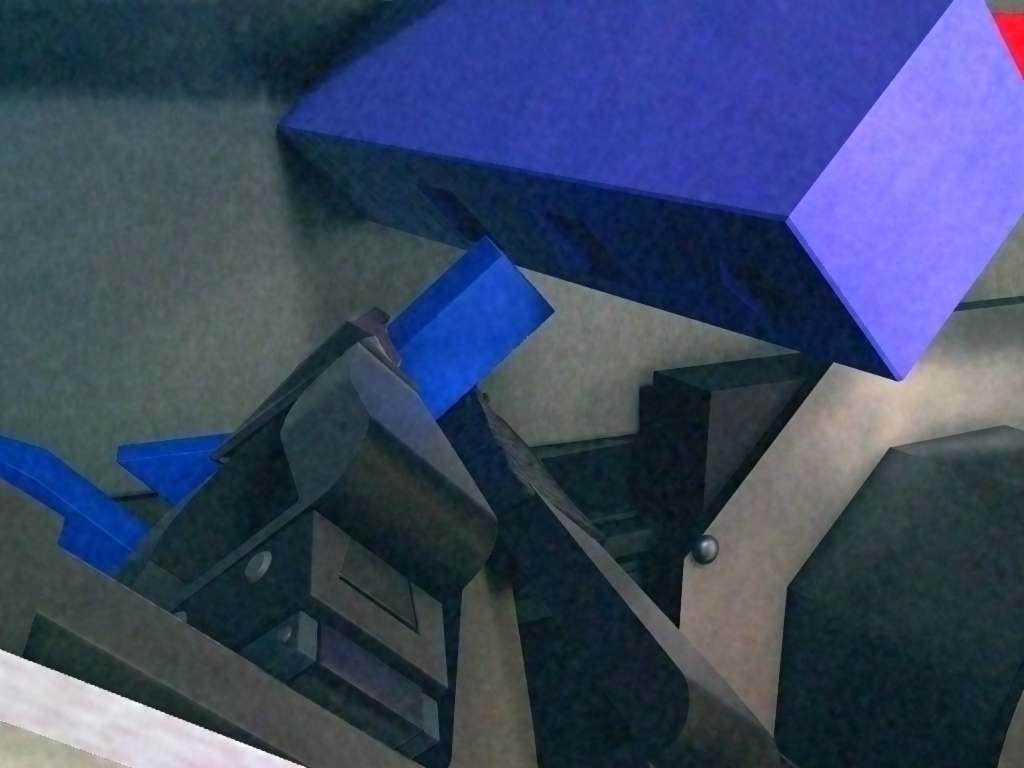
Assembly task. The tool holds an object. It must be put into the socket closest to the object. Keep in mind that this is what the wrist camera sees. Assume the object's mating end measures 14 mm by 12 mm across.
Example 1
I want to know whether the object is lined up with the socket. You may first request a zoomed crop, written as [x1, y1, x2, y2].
[320, 110, 670, 460]
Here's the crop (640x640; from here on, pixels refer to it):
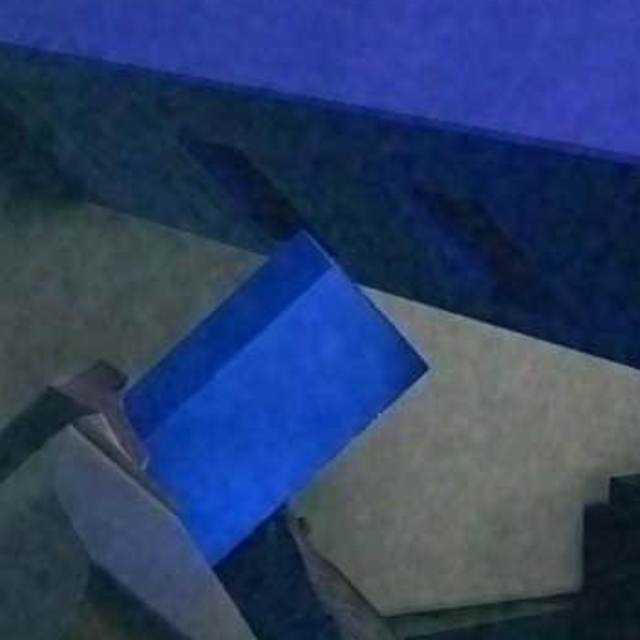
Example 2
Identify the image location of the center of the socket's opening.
(483, 254)
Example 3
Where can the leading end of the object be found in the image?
(366, 297)
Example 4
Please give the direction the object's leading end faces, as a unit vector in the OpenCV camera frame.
[0.74, -0.67, -0.09]
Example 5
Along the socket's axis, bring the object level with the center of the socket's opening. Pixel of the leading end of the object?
(433, 214)
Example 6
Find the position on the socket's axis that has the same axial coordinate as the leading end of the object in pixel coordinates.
(416, 337)
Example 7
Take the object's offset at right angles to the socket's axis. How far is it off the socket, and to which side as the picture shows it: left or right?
6 mm to the left
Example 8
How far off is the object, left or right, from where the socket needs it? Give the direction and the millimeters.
6 mm left
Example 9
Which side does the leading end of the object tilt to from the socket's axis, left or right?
Right
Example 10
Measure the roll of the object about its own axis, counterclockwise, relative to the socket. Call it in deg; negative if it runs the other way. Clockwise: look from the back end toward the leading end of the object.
+7.4
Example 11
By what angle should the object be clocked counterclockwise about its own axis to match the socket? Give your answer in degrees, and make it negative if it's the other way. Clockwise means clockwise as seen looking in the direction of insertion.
-7.4
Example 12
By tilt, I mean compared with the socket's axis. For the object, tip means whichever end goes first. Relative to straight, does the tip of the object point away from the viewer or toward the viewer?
toward
